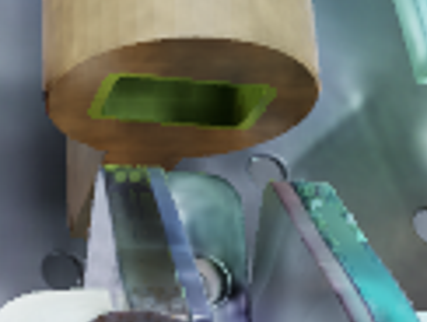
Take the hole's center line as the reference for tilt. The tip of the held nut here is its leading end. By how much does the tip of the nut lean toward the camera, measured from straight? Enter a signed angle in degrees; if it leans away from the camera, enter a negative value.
6°
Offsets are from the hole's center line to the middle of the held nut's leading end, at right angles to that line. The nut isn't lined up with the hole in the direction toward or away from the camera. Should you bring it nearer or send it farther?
Nearer
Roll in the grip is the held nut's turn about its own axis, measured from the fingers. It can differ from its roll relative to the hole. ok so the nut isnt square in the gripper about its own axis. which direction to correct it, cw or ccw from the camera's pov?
ccw
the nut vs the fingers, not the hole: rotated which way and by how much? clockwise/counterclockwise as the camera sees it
clockwise, 9°
